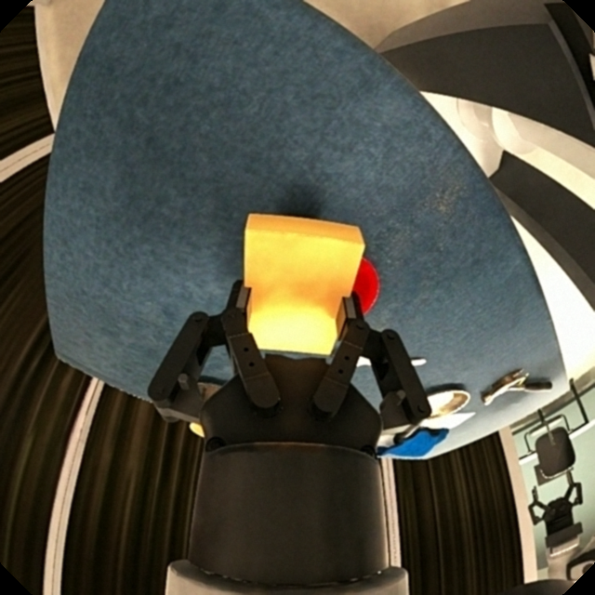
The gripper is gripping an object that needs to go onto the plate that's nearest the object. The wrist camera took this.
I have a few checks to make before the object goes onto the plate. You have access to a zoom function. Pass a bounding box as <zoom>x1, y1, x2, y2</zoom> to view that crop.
<zoom>100, 140, 450, 490</zoom>
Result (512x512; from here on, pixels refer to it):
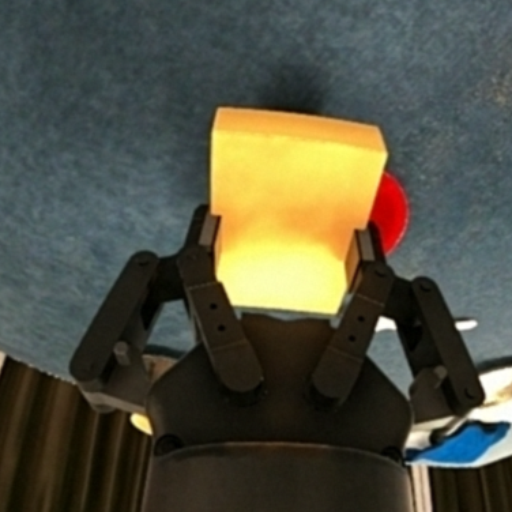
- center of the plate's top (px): (326, 224)
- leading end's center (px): (287, 208)
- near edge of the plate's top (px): (326, 154)
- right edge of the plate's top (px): (407, 221)
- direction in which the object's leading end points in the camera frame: [0.02, -0.65, 0.76]
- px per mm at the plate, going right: 1.7
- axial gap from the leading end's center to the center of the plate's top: 22 mm
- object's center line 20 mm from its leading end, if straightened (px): (286, 237)
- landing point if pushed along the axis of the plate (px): (287, 181)
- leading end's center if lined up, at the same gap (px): (328, 251)
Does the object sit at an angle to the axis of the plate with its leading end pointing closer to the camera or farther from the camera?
farther
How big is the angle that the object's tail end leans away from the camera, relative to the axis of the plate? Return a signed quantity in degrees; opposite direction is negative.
-4
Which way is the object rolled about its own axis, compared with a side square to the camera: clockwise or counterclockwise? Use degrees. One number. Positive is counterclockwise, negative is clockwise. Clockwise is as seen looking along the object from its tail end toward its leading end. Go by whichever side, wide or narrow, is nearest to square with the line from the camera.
-5
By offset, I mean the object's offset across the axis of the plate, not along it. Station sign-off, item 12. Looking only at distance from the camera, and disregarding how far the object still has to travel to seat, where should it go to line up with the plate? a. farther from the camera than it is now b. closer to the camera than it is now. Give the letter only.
a
